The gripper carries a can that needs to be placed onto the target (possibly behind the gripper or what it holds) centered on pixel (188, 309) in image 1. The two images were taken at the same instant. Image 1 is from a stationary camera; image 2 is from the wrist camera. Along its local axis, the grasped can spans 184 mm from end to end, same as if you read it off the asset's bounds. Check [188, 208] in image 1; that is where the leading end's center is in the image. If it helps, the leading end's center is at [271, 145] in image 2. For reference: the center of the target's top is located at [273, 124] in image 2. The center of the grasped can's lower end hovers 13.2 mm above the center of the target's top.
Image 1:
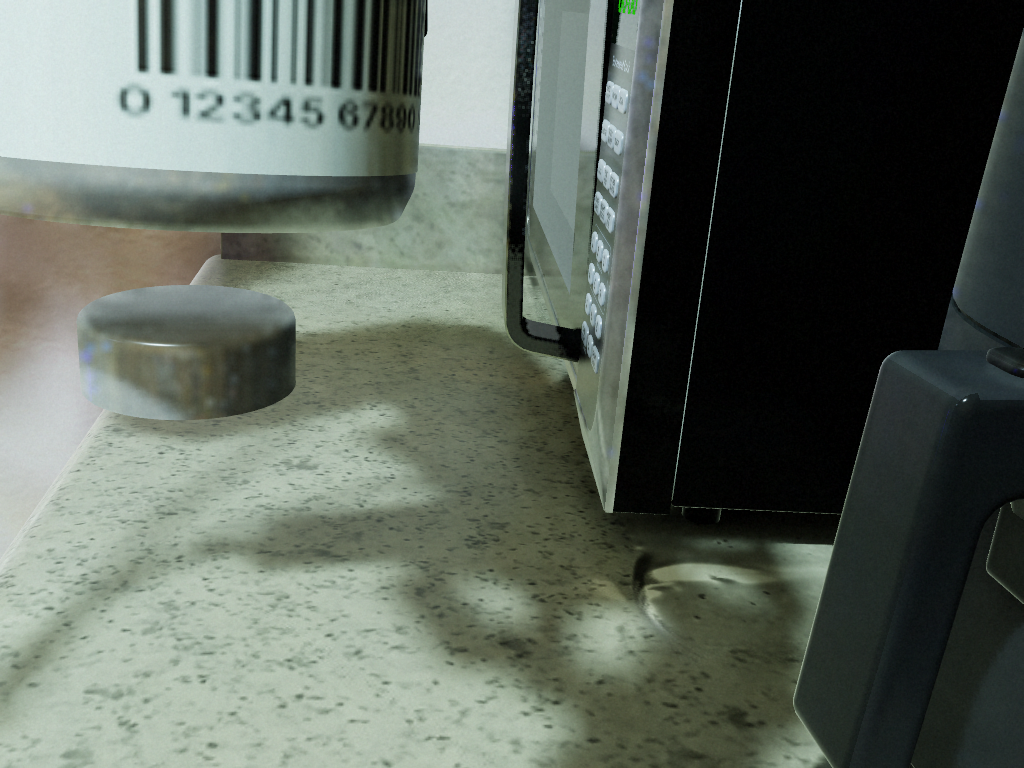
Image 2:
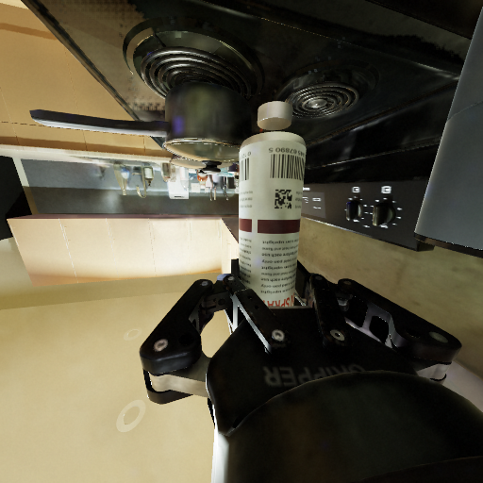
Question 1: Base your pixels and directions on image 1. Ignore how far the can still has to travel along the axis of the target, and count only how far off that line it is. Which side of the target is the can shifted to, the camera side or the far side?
The camera side, 2.6 mm.
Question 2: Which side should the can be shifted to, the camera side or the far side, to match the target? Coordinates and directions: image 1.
The far side, 2.6 mm.
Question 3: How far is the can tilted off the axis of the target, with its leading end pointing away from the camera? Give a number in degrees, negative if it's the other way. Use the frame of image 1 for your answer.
-6.0
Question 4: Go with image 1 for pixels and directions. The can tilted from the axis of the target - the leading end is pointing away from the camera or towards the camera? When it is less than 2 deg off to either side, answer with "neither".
Towards
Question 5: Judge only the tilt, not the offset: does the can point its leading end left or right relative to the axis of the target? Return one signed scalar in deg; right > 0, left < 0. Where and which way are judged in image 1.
-1.3
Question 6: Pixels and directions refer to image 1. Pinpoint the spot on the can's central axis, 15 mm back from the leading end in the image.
[189, 75]
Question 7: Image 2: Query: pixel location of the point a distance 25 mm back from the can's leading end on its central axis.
[270, 177]
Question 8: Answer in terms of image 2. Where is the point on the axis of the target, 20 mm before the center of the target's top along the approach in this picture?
[271, 153]
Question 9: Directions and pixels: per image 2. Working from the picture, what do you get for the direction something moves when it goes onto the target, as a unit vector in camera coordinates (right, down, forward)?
[0.04, -0.95, -0.30]
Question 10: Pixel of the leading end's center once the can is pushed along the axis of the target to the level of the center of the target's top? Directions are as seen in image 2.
[273, 126]
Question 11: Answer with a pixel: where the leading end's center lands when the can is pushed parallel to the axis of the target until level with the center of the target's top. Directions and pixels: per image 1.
[191, 316]
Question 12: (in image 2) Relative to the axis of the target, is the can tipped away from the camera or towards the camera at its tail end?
Towards
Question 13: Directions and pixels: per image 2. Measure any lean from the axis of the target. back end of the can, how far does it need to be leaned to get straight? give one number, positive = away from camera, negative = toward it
+5.6°
